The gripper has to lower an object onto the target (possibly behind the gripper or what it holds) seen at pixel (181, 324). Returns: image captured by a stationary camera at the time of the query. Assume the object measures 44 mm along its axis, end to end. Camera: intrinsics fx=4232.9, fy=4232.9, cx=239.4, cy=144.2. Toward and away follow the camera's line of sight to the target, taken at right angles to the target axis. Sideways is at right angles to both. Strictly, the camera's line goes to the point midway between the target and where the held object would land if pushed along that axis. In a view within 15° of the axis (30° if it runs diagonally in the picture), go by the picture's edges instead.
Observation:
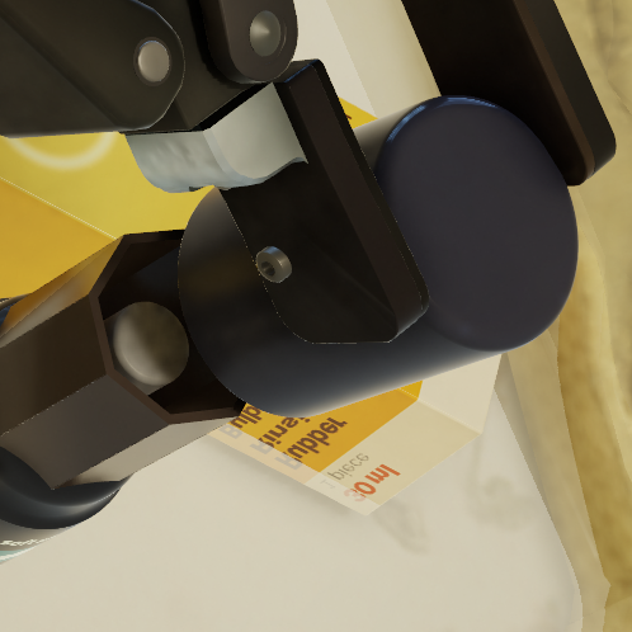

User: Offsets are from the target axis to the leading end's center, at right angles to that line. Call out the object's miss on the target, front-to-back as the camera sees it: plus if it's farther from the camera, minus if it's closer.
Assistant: +13.2 mm
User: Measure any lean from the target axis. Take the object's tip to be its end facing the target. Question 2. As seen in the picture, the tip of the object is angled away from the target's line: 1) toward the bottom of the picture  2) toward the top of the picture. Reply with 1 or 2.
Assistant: 2
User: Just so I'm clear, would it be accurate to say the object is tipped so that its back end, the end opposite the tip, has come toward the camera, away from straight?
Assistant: No
